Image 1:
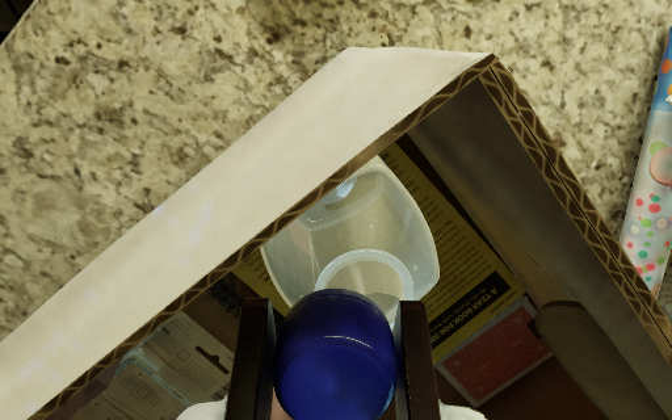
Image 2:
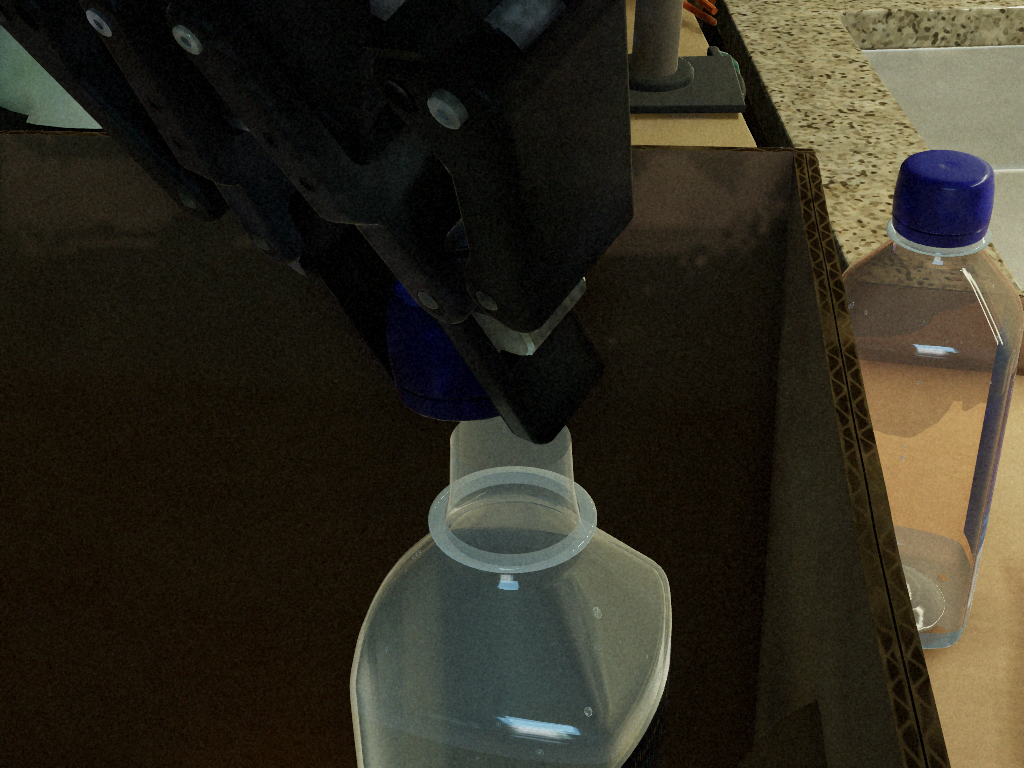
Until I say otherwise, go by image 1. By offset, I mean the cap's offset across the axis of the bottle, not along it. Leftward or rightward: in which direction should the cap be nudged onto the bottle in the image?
Rightward

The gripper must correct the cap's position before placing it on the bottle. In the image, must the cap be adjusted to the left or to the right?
To the right

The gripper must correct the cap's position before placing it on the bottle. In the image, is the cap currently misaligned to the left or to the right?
To the left

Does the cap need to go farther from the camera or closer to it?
Farther from the camera, by 5.2 mm.

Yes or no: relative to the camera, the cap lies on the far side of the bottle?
No

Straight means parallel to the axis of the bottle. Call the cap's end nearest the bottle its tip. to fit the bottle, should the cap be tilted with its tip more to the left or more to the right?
left

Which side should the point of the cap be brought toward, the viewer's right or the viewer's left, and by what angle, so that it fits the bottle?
The viewer's left, 6°
